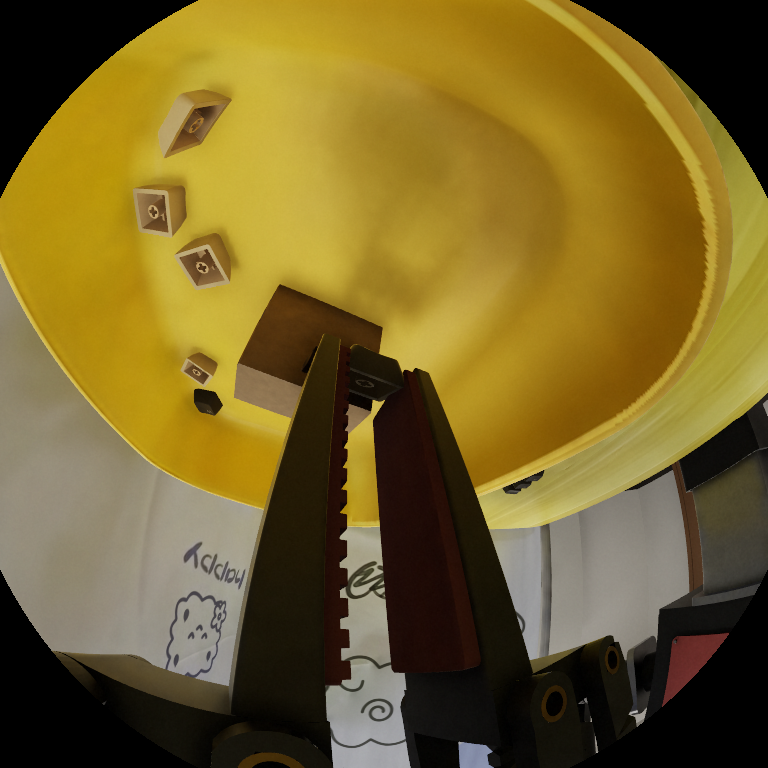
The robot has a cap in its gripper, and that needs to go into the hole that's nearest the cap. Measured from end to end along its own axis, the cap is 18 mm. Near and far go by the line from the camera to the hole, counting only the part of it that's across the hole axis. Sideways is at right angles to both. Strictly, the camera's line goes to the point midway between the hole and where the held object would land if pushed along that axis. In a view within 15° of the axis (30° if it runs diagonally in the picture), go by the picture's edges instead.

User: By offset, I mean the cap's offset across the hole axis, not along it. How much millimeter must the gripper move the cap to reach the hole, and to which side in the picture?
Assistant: 8.3 mm to the left

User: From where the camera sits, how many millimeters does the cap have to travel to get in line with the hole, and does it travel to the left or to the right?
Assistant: 8.3 mm, to the left

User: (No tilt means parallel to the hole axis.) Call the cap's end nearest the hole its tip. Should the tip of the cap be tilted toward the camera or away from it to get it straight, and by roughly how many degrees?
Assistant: Toward the camera, 17.1°

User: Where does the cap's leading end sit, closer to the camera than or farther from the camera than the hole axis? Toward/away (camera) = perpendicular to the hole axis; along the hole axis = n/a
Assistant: Closer

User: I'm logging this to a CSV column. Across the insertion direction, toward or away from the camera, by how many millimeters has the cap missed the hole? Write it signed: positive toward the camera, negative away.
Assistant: 1.0

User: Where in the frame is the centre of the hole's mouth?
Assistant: [333, 367]

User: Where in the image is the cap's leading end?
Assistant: [357, 378]

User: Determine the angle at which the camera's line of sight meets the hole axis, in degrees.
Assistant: 38.3 degrees

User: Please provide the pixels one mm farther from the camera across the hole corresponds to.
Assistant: 2.4

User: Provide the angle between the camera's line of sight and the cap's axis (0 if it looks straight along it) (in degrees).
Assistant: 23.2 degrees

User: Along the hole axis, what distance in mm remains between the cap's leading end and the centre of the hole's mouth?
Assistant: 3.8 mm

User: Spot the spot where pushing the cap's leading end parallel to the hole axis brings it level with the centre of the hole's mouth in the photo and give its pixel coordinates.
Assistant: [352, 384]

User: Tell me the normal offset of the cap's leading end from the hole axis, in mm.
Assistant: 8.4 mm
